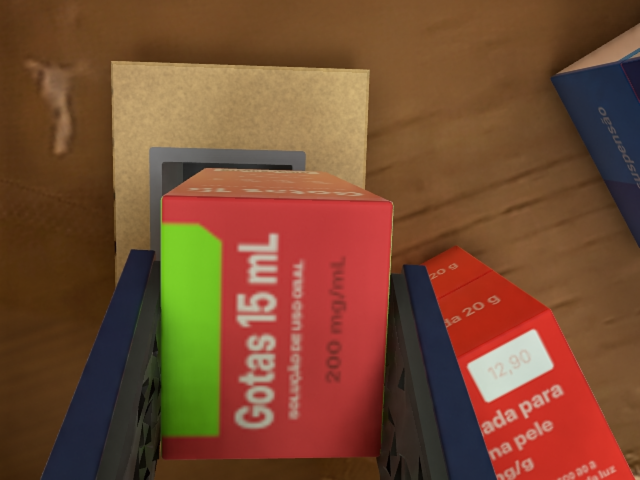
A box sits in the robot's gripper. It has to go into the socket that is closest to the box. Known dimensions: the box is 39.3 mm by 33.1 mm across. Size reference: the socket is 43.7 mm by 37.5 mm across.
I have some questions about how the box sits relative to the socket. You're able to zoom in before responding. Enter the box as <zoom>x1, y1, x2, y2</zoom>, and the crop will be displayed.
<zoom>100, 90, 440, 430</zoom>
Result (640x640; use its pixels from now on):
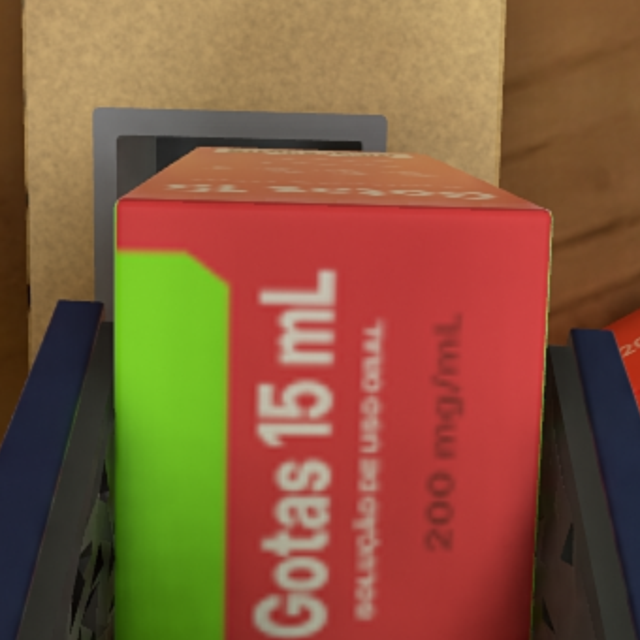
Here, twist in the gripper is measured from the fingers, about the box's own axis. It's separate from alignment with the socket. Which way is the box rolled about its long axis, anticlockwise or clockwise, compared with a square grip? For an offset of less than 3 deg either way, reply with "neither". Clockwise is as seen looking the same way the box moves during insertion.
neither
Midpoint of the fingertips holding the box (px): (331, 439)
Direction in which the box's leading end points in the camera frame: [-0.10, -0.15, 0.98]
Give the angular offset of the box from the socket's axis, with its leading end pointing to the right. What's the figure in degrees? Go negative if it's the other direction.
-3.1
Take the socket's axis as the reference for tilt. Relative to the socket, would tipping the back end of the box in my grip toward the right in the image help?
No
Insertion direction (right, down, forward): [-0.05, -0.16, 0.99]
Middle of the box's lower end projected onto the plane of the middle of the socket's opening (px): (312, 272)
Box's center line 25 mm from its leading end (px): (313, 316)
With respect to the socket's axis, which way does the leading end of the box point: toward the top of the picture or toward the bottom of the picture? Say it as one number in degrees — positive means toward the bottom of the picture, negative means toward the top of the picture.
0.6
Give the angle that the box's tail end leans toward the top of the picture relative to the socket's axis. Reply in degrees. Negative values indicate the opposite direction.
0.6
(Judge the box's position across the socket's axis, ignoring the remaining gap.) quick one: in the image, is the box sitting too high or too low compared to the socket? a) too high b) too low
a
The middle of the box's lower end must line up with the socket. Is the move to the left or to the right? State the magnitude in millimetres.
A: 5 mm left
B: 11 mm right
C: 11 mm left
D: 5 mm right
C
